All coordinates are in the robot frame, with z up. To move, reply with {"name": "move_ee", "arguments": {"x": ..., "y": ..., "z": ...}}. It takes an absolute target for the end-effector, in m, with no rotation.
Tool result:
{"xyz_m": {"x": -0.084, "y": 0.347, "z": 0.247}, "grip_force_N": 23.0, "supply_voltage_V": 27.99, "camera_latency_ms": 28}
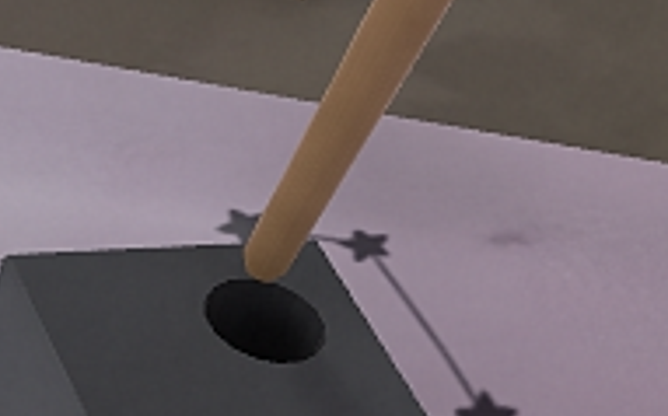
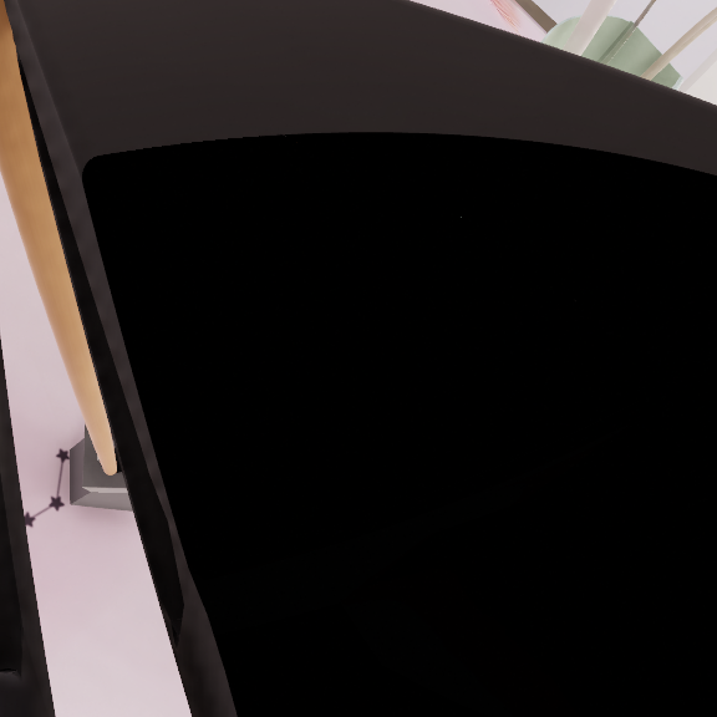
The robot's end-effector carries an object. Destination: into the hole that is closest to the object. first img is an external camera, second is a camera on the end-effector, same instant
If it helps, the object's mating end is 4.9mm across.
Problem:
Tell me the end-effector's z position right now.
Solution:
0.247 m
